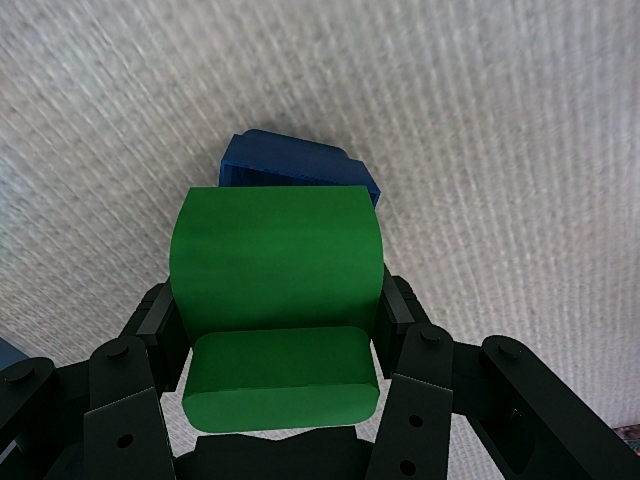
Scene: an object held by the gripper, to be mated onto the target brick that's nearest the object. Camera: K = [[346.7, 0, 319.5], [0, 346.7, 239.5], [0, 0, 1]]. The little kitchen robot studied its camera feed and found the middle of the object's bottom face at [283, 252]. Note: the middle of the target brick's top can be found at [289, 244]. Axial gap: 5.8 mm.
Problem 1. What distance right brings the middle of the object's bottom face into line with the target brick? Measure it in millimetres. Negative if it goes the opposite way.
2.5

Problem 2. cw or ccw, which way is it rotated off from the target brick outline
ccw

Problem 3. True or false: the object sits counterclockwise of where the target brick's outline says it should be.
True.

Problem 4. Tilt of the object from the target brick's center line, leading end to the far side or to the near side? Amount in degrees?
8° to the near side

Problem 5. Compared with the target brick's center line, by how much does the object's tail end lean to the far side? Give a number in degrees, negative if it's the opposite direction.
8

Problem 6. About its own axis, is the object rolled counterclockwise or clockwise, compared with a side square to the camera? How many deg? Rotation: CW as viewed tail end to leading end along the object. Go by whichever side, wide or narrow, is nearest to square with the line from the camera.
3° counterclockwise
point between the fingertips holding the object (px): [282, 288]
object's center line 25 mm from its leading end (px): [282, 298]
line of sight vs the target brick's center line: 32°
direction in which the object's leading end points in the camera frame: [-0.08, -0.63, 0.77]
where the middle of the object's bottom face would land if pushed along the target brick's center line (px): [283, 245]
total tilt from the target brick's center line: 8°
